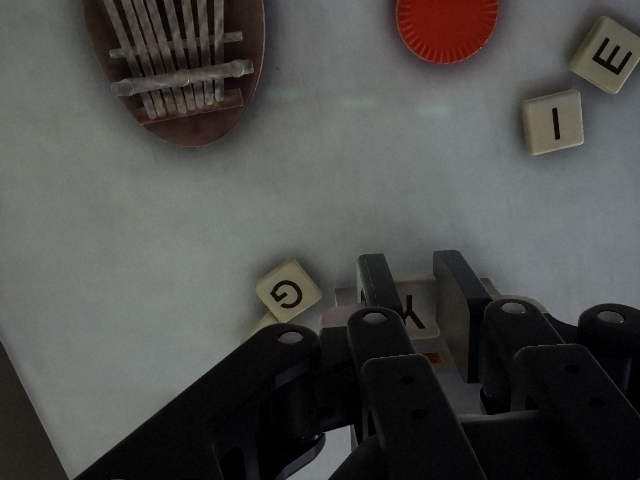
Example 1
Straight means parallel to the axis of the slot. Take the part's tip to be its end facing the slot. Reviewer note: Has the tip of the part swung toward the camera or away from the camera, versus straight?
The tip has swung 1.7° away from the camera.
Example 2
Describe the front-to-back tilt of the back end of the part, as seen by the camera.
Leaning toward the camera
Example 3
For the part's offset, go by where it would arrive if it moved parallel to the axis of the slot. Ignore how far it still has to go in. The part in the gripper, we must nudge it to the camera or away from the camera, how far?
To the camera, 2.7 mm.
